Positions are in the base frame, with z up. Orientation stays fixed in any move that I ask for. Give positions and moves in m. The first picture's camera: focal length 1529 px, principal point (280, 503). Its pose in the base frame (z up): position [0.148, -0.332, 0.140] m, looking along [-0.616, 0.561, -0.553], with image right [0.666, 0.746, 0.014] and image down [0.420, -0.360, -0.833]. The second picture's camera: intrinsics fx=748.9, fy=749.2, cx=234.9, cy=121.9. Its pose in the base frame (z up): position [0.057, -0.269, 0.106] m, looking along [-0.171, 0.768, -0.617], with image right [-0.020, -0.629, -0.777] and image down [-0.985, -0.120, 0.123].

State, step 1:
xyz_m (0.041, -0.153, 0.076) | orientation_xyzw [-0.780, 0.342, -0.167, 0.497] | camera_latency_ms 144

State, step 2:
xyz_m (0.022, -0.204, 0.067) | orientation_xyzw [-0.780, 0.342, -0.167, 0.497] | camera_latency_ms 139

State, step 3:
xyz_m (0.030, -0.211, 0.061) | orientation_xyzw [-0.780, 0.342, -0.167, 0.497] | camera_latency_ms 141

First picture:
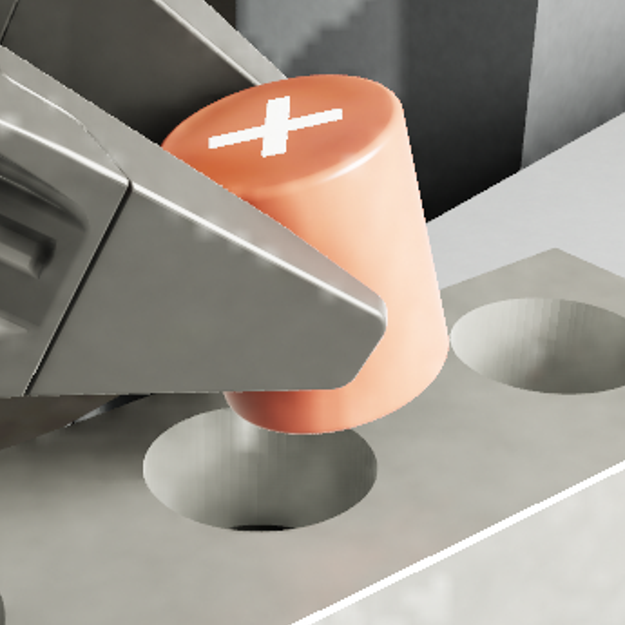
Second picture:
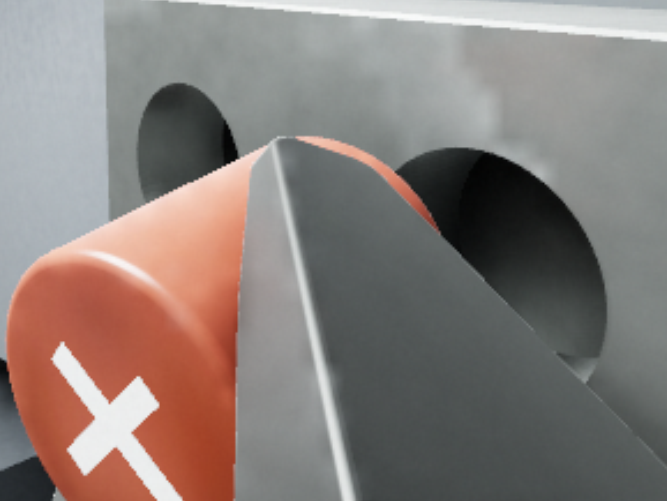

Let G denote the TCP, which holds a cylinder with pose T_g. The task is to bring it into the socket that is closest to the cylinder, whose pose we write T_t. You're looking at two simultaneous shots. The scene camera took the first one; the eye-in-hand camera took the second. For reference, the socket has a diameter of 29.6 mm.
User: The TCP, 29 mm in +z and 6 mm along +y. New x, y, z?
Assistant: (0.030, -0.205, 0.090)
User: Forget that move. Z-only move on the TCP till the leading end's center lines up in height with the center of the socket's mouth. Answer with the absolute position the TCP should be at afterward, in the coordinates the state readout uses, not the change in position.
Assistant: (0.030, -0.211, 0.050)
